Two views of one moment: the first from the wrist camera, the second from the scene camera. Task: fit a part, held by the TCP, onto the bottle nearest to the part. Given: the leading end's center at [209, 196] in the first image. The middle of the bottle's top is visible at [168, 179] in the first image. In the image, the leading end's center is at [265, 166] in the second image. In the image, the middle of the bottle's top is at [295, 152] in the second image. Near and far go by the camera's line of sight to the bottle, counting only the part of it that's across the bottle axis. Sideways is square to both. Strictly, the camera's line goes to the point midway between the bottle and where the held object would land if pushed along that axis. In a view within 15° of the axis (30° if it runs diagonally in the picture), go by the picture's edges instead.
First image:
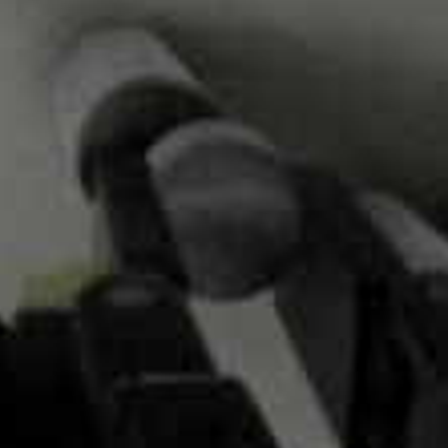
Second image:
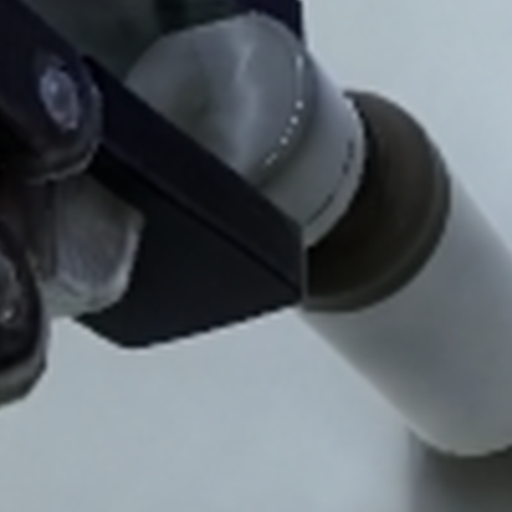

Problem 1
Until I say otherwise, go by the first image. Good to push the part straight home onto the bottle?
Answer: No. Move the part 3.7 mm left and 2.9 mm towards the camera. Then guide it straight on.
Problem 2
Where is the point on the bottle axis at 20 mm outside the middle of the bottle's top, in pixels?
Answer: [191, 221]
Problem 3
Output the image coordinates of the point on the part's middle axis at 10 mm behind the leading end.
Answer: [223, 217]
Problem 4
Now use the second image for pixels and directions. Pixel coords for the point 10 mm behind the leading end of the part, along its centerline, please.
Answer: [224, 121]
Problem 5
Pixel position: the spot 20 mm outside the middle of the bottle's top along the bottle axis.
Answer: [213, 61]
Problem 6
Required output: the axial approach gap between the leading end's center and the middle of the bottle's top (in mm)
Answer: 6.7 mm
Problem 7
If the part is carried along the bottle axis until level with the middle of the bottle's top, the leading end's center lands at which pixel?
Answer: [291, 194]
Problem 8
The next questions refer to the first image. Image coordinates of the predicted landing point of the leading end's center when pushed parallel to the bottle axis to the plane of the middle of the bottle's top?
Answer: [200, 182]
